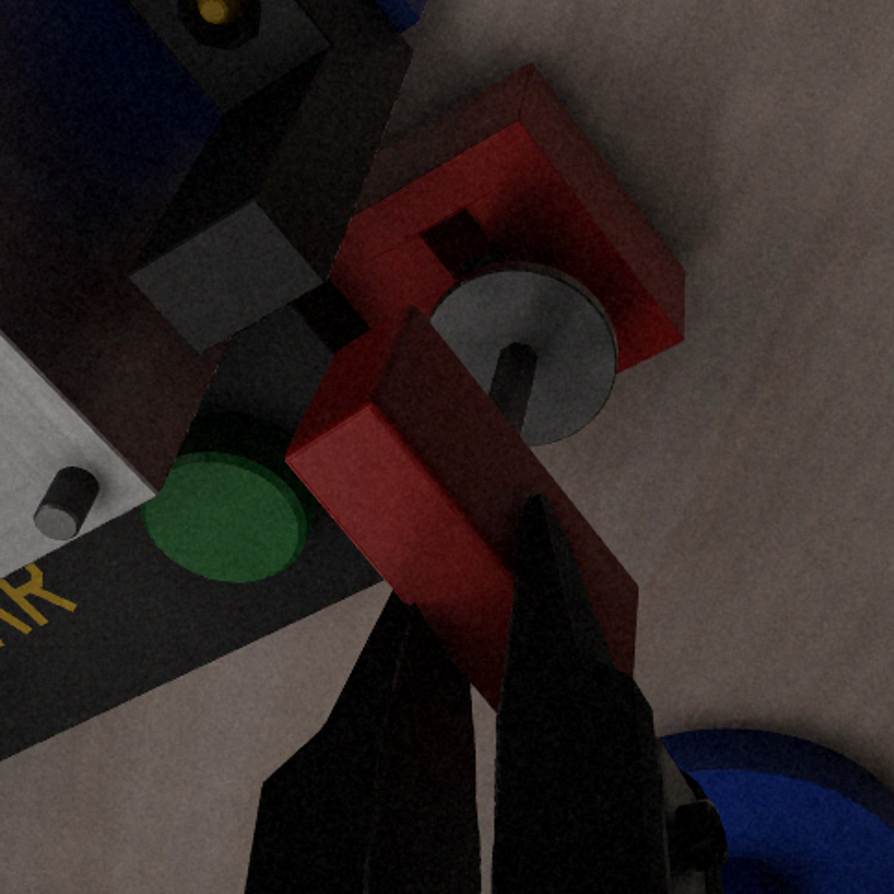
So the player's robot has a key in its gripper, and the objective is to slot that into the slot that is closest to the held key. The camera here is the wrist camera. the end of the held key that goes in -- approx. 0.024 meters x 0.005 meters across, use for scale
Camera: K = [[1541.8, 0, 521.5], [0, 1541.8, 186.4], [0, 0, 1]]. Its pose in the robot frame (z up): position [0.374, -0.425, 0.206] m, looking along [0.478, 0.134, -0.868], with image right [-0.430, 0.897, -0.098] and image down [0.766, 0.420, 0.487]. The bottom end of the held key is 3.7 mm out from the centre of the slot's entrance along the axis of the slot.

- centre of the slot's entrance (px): (499, 290)
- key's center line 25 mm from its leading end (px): (509, 395)
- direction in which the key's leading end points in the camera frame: [0.11, -0.33, 0.94]
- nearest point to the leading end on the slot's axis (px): (496, 305)
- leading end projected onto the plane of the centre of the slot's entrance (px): (532, 298)
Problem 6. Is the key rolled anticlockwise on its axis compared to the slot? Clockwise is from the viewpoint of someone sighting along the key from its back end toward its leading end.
yes
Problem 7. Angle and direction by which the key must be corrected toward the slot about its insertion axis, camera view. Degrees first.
2° clockwise
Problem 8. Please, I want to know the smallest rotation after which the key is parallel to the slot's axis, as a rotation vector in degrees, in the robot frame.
[-5, 8, 0]
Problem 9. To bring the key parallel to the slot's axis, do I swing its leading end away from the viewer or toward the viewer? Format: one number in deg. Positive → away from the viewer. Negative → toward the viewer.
-9
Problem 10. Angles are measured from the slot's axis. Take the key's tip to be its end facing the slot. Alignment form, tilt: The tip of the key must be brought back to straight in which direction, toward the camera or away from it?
The tip must be brought back 9° toward the camera.
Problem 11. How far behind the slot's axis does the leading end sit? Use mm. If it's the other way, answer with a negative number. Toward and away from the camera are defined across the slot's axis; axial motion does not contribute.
0.3
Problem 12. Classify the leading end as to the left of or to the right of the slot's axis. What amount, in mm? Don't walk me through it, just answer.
4.8 mm right
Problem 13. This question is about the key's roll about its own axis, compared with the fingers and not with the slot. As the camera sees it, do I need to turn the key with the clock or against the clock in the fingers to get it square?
with
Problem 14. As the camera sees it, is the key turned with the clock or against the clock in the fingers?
against
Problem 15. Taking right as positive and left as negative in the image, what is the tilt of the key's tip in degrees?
2°
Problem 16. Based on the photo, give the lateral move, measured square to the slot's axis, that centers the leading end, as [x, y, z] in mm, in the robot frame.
[1.1, -4.7, 0.0]
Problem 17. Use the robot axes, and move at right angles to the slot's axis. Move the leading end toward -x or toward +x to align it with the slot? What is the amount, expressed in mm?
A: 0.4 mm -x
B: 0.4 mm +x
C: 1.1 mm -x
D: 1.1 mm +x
D
